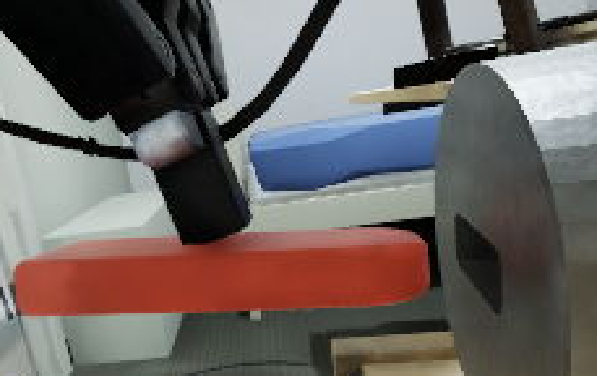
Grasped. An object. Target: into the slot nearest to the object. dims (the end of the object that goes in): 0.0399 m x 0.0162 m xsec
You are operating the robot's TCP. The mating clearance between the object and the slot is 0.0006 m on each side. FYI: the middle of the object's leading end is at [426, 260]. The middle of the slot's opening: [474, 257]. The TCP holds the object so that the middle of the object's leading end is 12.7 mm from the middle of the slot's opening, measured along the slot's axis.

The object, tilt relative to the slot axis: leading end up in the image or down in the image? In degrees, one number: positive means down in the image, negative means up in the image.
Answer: 1

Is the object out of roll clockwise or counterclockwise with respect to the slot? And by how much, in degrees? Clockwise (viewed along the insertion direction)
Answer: 8° counterclockwise

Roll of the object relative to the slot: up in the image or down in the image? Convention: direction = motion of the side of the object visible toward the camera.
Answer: up

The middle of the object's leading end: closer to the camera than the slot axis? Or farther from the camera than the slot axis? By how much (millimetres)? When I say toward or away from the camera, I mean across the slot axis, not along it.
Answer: Unclear from this view: probably between 9 mm closer and 2 mm farther. A closer look or another angle would help.
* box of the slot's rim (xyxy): [454, 212, 501, 315]
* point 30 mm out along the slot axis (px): [358, 264]
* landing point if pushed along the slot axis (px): [479, 257]
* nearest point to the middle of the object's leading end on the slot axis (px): [423, 260]
